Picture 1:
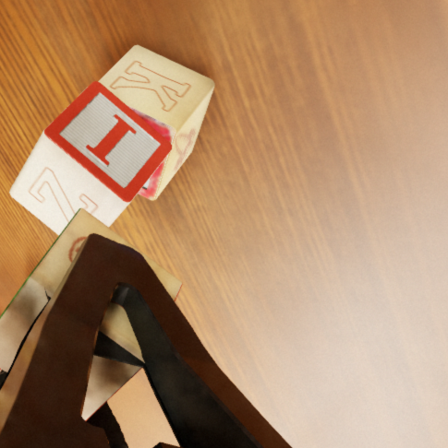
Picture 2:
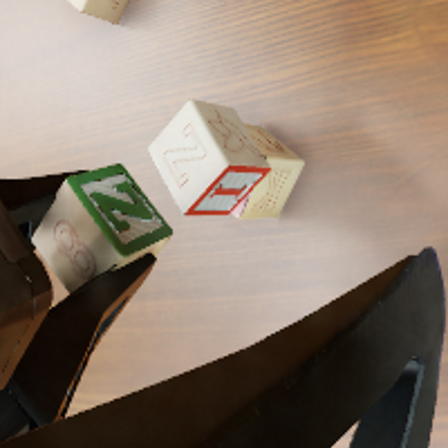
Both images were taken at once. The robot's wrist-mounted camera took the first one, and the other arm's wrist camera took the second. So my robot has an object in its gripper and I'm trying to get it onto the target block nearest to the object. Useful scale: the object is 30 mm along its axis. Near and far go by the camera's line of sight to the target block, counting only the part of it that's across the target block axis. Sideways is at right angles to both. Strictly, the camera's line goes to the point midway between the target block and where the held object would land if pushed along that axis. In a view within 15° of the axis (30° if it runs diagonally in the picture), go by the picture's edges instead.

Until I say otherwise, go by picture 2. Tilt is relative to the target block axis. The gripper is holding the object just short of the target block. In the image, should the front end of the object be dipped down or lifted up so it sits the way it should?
down
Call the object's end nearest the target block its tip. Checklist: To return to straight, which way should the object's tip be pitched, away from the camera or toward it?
The tip should be pitched 6.7° toward the camera.
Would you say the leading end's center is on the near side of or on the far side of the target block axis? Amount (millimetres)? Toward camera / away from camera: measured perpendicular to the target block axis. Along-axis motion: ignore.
Far side, 8.4 mm
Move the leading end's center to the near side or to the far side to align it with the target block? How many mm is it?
Near side, 8.4 mm
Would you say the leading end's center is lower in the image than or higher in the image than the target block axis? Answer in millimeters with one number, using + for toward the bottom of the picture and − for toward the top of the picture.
24.0
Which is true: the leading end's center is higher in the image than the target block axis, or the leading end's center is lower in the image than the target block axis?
Lower
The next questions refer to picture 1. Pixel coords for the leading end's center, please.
[102, 280]
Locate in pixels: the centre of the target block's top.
[64, 198]
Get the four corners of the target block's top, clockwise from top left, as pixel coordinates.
[41, 131], [128, 204], [82, 256], [6, 194]
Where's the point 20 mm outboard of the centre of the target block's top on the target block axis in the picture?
[25, 242]
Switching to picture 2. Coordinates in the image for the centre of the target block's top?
[185, 157]
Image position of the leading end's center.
[127, 224]
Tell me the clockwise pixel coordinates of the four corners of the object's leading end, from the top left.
[121, 161], [176, 232], [136, 285], [84, 216]
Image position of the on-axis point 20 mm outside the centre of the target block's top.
[149, 153]
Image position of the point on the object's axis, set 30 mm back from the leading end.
[73, 247]
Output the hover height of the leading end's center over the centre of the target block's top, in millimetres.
23.4 mm
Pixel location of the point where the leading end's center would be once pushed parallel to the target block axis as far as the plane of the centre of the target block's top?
[170, 223]
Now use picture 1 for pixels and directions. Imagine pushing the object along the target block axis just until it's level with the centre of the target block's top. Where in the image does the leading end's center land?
[144, 223]
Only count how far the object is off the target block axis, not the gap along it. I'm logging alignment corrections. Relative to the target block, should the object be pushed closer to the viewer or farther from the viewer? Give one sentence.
It should be pushed farther from the viewer.
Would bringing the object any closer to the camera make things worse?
Yes
